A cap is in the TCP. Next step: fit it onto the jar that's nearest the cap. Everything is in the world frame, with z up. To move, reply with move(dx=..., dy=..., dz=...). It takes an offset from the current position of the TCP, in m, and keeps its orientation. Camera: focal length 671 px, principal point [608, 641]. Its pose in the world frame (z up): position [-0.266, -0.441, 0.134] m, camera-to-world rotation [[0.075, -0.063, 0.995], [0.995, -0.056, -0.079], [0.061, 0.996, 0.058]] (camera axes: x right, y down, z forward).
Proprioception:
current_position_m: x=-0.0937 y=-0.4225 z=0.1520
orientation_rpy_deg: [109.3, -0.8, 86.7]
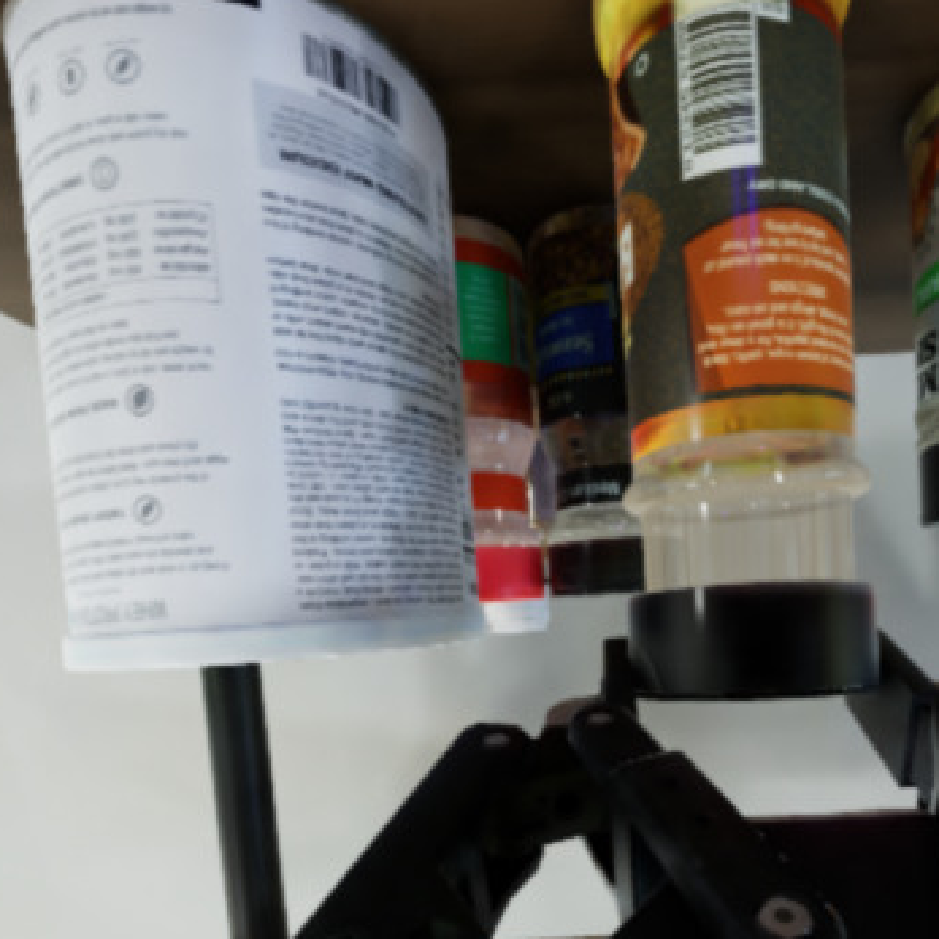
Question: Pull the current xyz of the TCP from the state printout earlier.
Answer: x=-0.0937 y=-0.4225 z=0.1520
